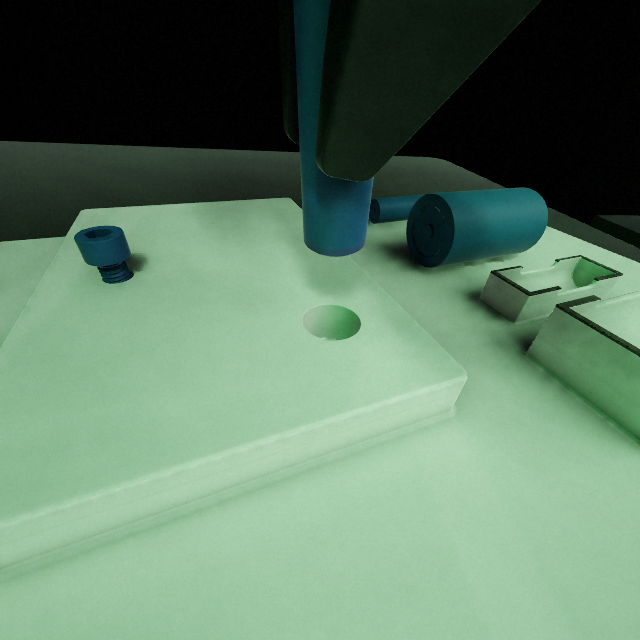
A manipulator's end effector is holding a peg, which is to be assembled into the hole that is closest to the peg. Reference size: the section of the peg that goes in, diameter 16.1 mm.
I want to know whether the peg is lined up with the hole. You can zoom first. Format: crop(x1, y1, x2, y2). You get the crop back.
crop(190, 110, 460, 380)
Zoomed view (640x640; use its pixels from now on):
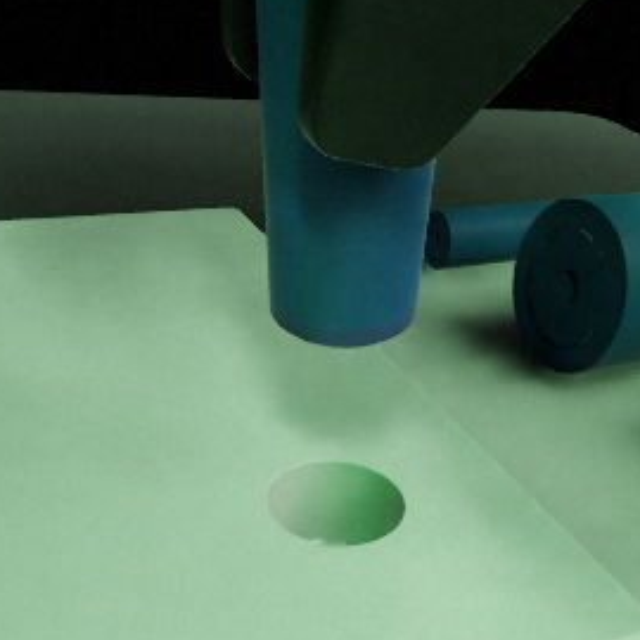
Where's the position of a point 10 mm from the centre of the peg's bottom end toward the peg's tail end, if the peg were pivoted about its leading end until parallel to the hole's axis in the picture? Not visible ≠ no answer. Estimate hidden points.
x=350, y=214
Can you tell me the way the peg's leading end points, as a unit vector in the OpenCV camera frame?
[-0.01, 0.69, 0.72]
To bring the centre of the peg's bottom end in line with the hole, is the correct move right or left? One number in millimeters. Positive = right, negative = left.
1.2
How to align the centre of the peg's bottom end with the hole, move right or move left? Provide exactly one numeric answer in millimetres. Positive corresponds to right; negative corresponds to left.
1.2
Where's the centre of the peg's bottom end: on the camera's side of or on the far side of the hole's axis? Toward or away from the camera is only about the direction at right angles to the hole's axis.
far side
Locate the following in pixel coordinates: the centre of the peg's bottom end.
x=342, y=308
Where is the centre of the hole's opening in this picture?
x=335, y=499
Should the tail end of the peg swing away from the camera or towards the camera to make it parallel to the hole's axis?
away
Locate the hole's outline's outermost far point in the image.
x=339, y=460
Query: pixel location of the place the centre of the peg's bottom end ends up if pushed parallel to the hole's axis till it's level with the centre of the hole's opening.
x=328, y=474
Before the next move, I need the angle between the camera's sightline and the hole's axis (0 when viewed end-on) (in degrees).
53
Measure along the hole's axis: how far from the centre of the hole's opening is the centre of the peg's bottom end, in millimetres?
22.4 mm
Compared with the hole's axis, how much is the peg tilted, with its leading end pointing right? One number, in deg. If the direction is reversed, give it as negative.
2
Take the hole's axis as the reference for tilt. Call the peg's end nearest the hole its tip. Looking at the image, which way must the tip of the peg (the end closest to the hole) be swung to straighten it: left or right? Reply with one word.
left
